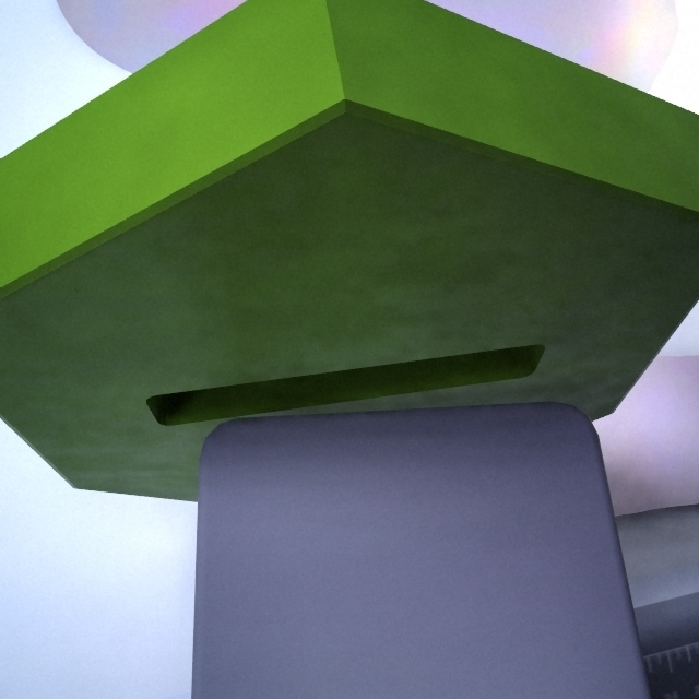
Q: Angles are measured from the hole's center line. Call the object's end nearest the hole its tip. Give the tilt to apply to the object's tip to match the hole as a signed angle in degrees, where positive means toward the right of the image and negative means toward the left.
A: -5.5°

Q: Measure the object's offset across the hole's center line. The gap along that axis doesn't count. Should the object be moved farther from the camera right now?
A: No

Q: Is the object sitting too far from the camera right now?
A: Yes

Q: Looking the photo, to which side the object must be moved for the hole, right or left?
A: Left

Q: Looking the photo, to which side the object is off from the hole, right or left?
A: Right

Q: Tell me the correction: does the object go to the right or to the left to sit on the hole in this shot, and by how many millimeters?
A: To the left, 8 millimeters
